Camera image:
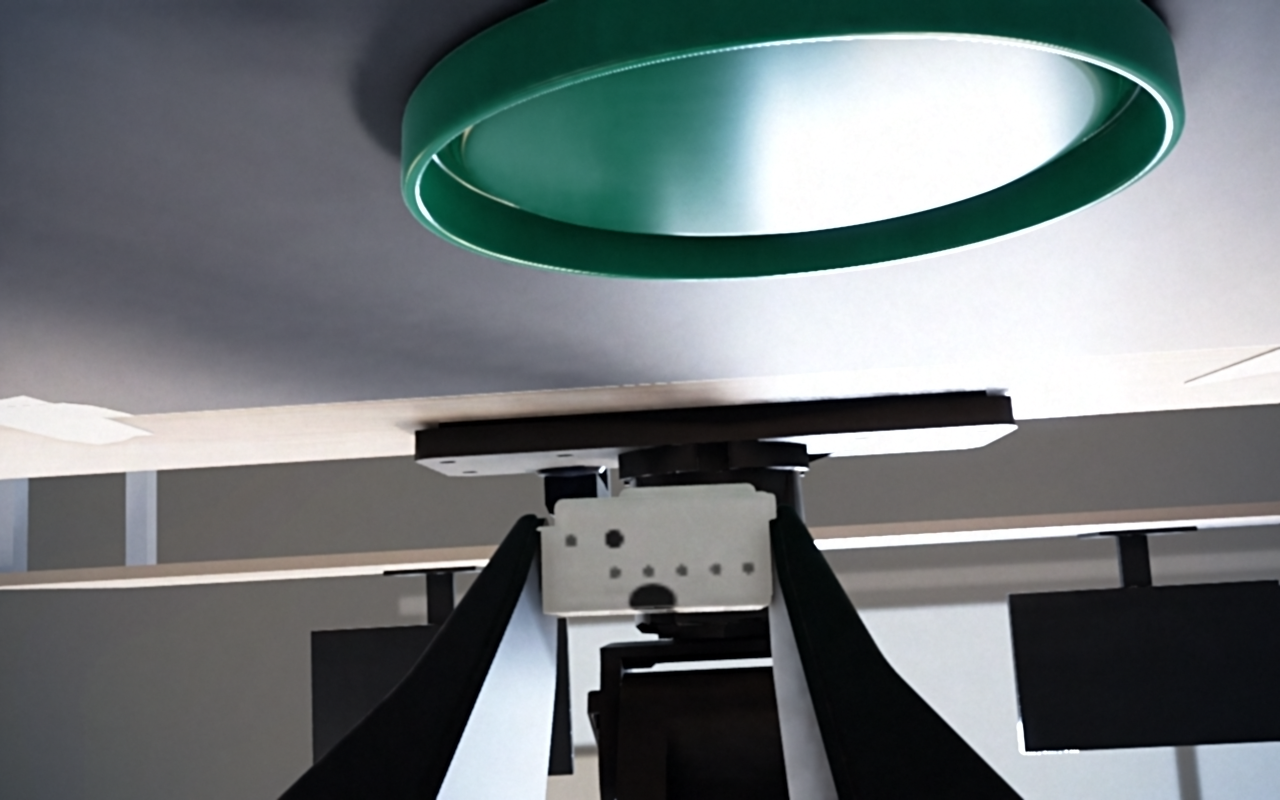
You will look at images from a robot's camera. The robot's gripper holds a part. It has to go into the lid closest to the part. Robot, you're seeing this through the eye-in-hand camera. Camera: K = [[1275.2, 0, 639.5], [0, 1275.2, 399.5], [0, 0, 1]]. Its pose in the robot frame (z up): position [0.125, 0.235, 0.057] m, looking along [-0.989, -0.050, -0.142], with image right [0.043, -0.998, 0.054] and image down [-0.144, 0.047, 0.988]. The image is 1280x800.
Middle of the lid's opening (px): (781, 191)
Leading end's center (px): (667, 495)
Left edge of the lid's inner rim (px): (430, 218)
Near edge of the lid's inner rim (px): (796, 44)
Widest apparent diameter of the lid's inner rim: 749 px
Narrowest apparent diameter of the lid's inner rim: 228 px
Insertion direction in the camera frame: [-0.05, -0.99, 0.14]
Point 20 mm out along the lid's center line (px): (793, 352)
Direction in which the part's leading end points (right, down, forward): [-0.03, -0.98, 0.18]
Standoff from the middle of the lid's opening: 36.8 mm
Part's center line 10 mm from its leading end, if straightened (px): (672, 584)
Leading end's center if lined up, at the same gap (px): (803, 492)
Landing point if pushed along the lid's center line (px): (649, 182)
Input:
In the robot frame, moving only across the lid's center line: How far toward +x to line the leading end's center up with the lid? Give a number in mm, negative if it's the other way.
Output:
-5.6
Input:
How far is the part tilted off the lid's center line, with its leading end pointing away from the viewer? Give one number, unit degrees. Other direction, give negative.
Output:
2
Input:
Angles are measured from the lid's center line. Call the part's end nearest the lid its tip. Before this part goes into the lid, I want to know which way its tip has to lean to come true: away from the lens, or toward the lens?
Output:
Toward the lens
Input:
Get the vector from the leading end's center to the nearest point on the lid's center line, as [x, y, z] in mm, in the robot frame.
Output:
[-5.6, -16.5, 0.0]
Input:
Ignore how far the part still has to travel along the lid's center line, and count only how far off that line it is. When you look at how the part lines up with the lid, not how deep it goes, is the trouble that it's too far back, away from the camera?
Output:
No
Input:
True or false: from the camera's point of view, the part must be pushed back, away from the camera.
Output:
True
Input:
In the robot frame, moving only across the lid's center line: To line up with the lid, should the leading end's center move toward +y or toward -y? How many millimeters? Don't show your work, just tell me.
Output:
-y, 16.5 mm
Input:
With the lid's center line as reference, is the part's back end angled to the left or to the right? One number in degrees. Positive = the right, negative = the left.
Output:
-1
